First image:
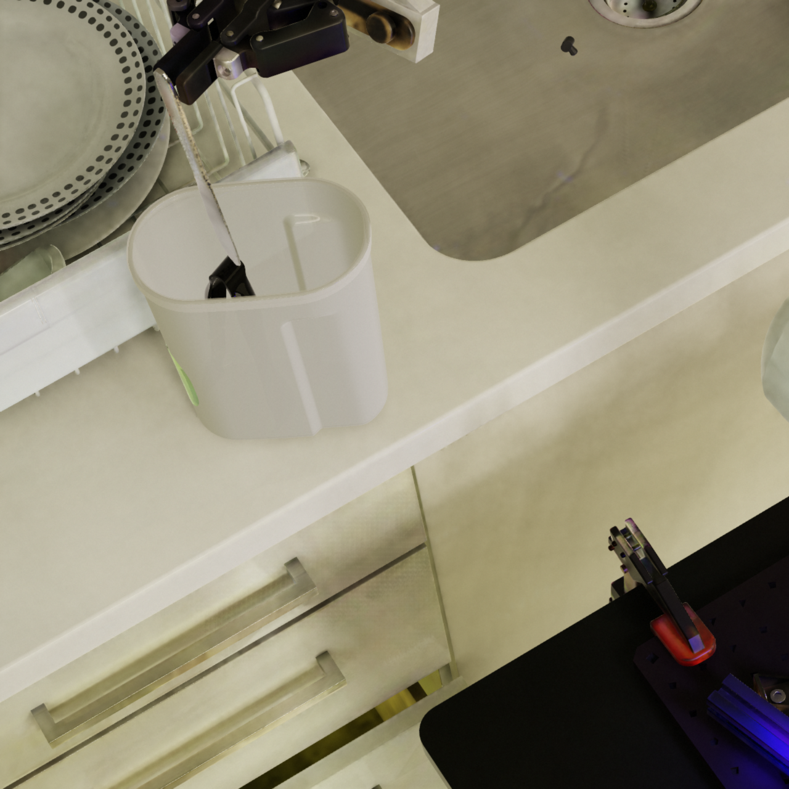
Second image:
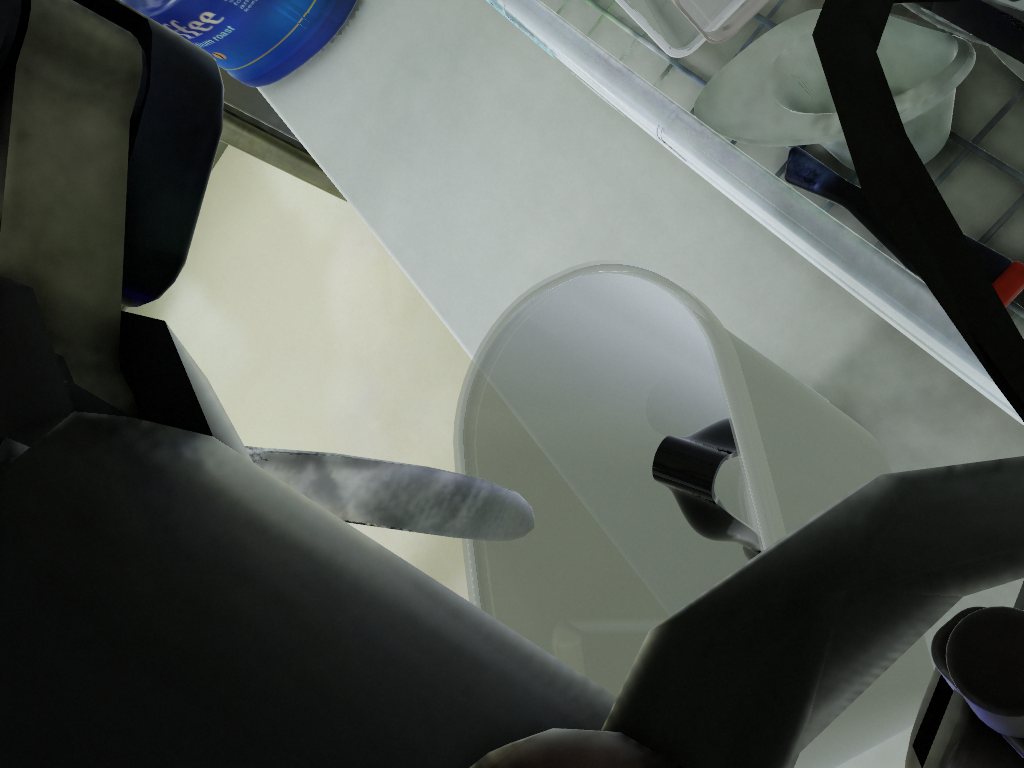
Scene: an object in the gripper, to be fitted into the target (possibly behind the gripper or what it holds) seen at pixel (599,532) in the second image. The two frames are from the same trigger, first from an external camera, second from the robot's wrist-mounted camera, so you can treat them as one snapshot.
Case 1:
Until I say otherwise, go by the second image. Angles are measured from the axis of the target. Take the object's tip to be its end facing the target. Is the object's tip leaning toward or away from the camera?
It's leaning toward the camera.

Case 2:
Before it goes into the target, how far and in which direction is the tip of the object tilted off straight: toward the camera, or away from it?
4.6° toward the camera

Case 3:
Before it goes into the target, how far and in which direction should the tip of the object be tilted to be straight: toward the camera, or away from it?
4.6° away from the camera

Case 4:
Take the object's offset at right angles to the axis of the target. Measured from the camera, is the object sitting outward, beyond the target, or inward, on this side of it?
Outward

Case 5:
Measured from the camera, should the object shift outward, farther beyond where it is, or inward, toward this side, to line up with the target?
Inward
